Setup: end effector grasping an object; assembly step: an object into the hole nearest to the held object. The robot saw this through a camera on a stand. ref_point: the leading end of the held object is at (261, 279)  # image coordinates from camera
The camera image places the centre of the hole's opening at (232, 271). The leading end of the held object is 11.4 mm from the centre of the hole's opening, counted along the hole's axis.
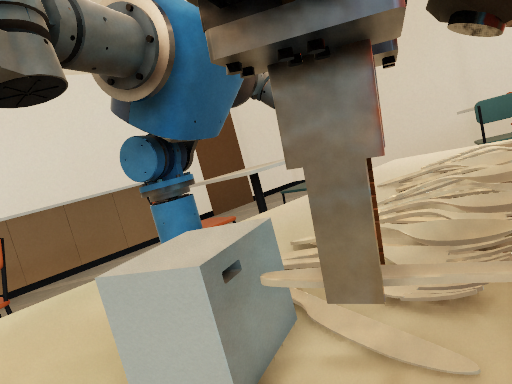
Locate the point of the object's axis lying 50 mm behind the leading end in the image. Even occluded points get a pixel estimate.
(427, 273)
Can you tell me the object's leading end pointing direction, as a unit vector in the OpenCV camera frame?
[-0.93, 0.12, 0.35]
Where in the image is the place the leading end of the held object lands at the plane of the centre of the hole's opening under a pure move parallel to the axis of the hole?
(232, 281)
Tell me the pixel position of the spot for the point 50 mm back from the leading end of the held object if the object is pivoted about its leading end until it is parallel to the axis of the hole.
(425, 265)
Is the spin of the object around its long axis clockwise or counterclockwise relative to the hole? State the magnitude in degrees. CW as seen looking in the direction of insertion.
Counterclockwise, 1.1°
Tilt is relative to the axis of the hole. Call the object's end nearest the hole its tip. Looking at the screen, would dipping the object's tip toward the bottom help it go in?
Yes
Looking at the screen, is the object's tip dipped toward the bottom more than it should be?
No
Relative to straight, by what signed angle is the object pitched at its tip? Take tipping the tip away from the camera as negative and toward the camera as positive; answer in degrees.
+8.2°
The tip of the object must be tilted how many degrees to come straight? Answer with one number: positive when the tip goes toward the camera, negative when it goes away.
-8.2°
